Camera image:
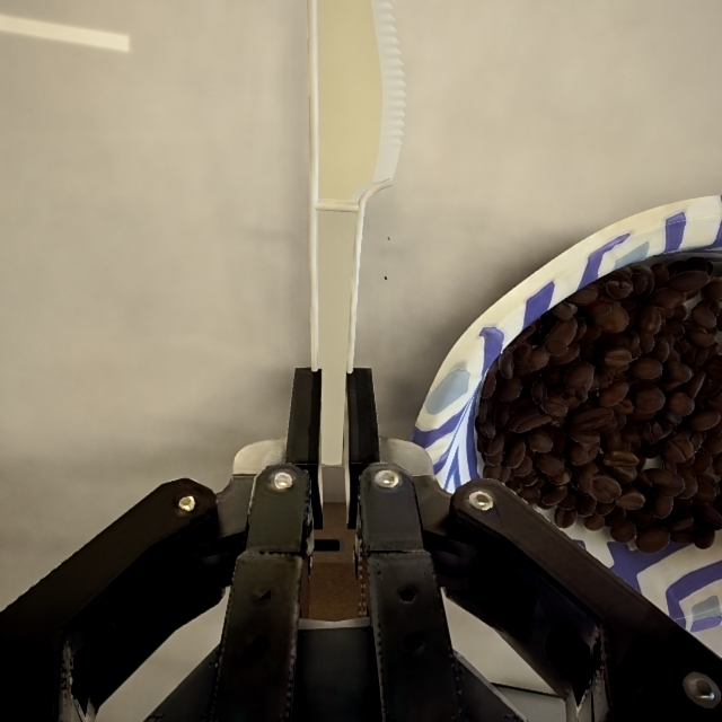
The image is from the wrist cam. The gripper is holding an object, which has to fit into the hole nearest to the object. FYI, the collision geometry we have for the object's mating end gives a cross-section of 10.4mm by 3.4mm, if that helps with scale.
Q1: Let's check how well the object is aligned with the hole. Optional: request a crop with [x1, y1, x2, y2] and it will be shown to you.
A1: [200, 360, 480, 640]
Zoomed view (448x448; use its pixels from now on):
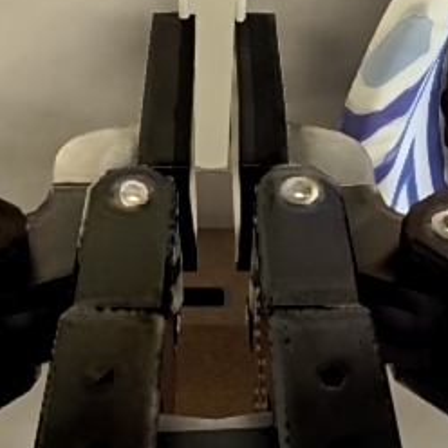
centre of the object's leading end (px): [209, 171]
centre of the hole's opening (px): [194, 296]
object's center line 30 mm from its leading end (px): [211, 44]
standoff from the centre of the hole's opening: 35 mm
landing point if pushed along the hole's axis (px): [202, 311]
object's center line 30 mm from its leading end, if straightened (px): [216, 29]
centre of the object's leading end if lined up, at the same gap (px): [200, 157]

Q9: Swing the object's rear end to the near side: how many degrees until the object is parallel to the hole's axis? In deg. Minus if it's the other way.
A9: -8

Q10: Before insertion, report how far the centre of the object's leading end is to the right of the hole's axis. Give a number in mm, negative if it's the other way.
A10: 2

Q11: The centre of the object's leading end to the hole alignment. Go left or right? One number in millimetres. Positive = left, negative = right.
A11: 2

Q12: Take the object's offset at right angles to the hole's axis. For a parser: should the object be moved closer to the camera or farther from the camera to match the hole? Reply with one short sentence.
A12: It should be moved farther from the camera.

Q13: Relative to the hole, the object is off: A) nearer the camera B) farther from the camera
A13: A

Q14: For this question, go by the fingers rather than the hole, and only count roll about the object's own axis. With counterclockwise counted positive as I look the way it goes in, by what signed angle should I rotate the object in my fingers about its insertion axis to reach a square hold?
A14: 6°

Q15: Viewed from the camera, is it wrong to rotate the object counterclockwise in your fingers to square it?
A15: No
